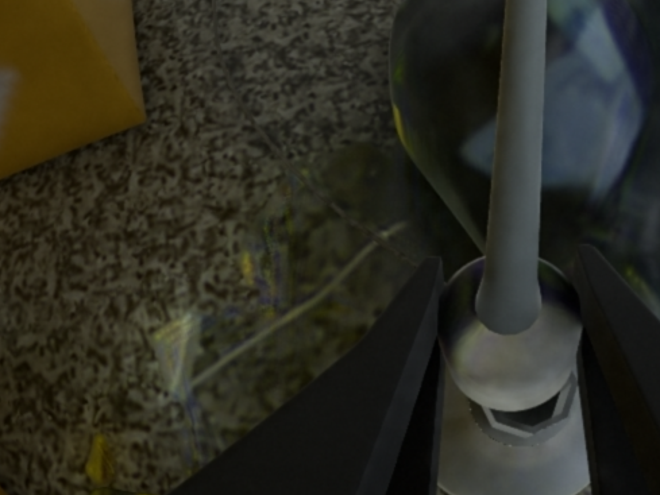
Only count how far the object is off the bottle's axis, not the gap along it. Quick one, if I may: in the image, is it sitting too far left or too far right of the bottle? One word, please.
left
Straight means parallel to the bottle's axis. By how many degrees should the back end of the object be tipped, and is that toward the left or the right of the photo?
5.3°, toward the right.
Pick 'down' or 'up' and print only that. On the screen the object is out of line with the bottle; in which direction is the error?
up
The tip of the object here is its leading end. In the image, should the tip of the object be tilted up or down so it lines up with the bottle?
up
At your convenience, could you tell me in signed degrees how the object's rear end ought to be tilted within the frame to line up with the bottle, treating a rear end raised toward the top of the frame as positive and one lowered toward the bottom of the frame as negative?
-6.8°
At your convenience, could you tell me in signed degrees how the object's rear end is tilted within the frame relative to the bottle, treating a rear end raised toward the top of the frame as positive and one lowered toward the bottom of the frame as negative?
+6.8°
